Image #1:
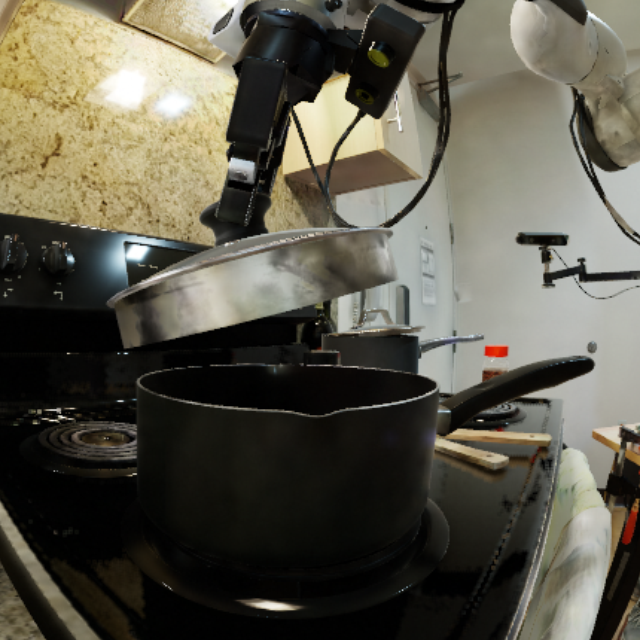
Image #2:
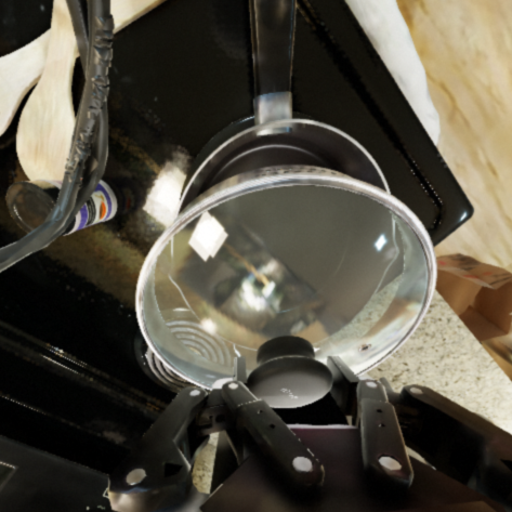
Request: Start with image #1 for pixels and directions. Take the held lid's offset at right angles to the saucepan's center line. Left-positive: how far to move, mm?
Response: -20.0 mm

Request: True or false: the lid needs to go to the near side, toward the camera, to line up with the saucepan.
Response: True

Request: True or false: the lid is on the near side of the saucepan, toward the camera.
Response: False

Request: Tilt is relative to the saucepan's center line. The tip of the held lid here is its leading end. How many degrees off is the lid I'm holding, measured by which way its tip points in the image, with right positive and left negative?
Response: 14°
